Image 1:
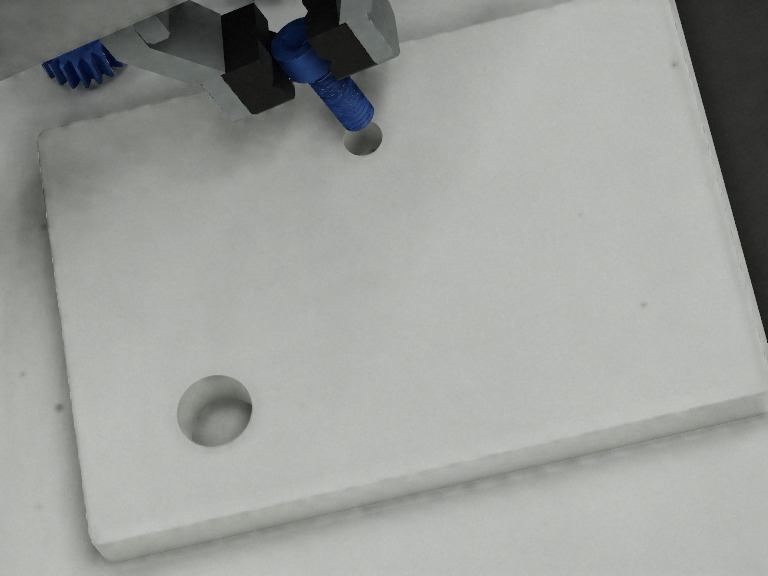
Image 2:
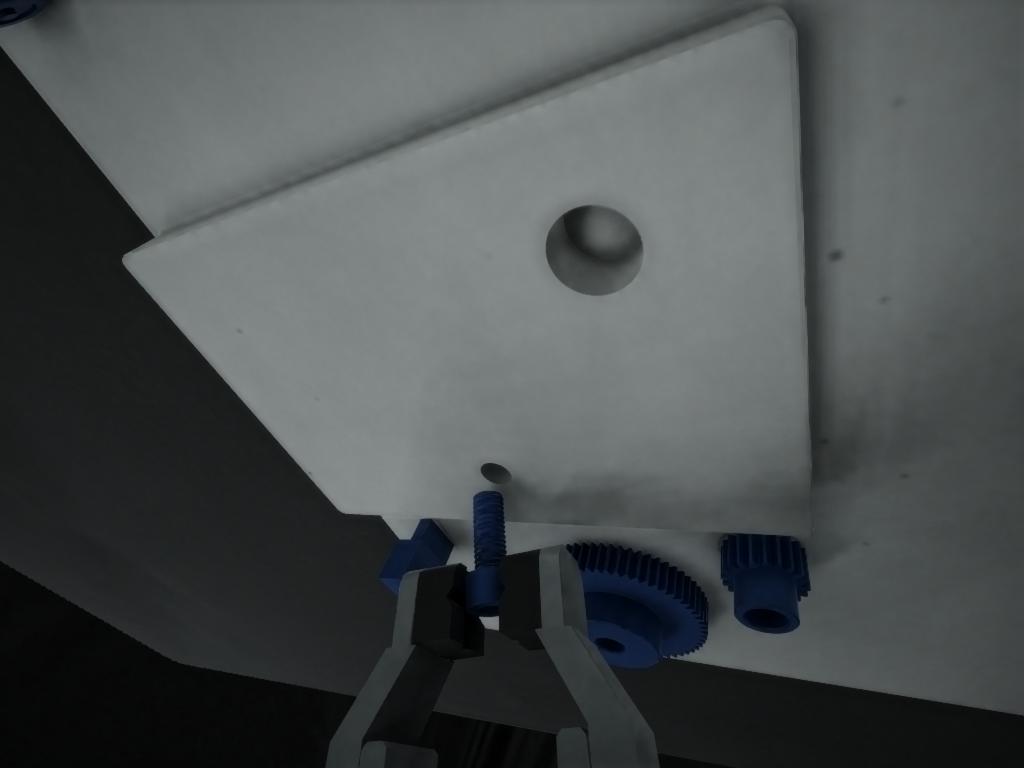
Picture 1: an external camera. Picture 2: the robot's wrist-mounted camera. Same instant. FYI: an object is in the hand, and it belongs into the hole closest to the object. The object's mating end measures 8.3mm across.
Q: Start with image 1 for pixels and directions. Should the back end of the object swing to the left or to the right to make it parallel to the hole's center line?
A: right
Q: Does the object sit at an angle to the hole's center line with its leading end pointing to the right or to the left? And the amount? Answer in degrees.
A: 15° right
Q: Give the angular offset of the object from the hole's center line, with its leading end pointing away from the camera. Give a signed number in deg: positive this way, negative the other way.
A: -18
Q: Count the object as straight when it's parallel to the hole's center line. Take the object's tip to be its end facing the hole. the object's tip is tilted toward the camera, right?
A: yes
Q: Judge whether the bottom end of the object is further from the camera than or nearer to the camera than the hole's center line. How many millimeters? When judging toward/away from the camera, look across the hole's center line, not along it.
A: 1 mm further
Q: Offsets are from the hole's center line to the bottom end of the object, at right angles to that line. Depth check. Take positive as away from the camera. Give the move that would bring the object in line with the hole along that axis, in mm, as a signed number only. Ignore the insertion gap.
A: -1
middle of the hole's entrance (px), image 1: (362, 137)
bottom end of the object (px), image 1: (359, 117)
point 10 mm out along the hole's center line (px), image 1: (355, 116)
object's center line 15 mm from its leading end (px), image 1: (326, 76)
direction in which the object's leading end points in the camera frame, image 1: [0.48, 0.55, 0.68]
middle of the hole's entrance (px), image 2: (495, 474)
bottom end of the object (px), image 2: (488, 497)
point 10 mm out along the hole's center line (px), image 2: (483, 503)
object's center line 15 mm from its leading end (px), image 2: (491, 552)
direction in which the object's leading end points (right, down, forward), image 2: [-0.08, -0.78, 0.63]
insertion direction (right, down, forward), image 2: [0.30, -0.65, 0.70]
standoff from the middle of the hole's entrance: 7 mm
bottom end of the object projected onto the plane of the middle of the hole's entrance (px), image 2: (496, 478)
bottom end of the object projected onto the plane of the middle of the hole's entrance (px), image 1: (364, 131)
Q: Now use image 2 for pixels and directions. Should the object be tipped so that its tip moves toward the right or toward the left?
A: Its tip should move toward the right.
